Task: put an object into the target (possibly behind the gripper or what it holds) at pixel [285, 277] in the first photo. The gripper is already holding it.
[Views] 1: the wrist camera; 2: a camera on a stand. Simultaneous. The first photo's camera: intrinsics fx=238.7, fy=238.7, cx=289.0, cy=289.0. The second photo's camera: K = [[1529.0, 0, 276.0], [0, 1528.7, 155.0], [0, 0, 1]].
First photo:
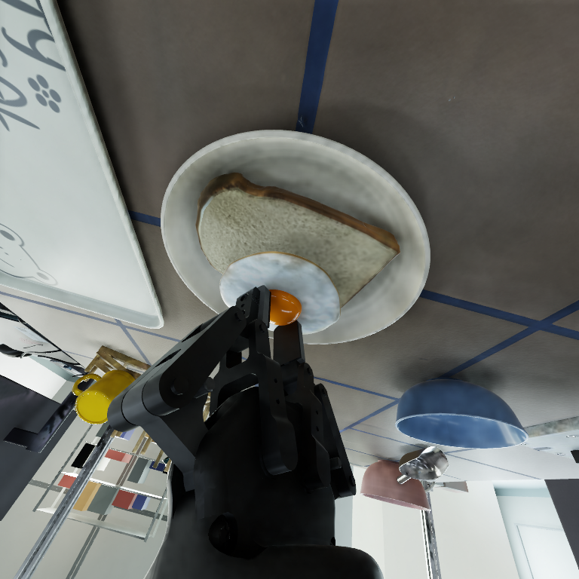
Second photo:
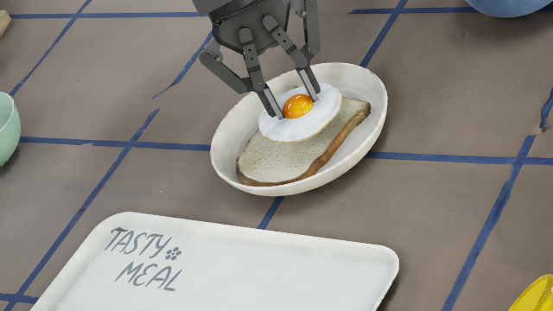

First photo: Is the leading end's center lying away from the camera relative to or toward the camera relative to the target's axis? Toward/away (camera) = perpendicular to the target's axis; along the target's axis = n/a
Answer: Away
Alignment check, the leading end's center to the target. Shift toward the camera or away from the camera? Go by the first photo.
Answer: Toward
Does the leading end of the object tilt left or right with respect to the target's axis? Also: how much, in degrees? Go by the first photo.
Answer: 0°
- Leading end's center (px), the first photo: [280, 298]
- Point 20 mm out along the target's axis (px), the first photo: [279, 296]
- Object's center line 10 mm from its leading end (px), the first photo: [277, 308]
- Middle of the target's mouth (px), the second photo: [297, 123]
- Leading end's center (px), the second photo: [301, 114]
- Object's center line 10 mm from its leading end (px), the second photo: [298, 107]
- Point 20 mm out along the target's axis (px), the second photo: [290, 109]
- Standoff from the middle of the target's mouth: 13 mm
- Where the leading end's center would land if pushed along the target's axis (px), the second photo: [306, 123]
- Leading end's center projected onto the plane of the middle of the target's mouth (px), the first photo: [284, 286]
